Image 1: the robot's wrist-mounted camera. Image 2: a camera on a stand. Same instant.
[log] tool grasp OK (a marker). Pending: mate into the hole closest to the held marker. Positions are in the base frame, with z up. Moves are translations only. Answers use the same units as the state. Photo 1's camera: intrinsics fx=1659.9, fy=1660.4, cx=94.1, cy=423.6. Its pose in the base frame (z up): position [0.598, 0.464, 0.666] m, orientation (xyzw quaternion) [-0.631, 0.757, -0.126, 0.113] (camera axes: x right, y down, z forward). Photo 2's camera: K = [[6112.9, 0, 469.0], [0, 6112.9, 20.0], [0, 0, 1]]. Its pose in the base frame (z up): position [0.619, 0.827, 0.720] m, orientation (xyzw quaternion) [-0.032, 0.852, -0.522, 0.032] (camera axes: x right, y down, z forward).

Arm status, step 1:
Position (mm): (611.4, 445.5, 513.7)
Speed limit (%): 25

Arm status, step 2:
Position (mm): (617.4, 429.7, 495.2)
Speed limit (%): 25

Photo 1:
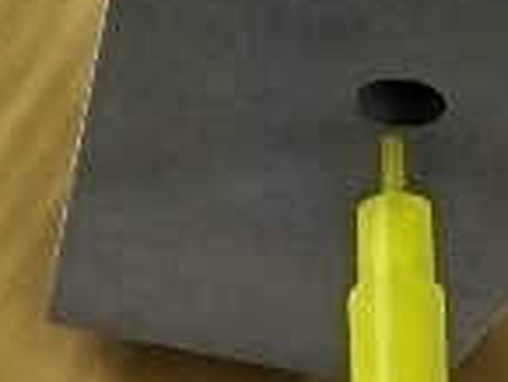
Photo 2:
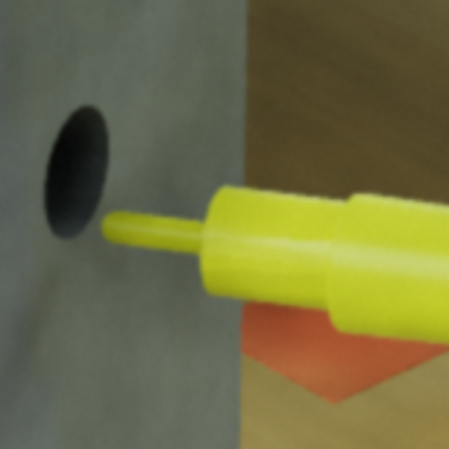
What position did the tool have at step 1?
(611.4, 445.5, 513.7)

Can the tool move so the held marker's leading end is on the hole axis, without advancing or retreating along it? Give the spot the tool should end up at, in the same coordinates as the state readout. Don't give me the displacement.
(617.4, 429.6, 499.4)
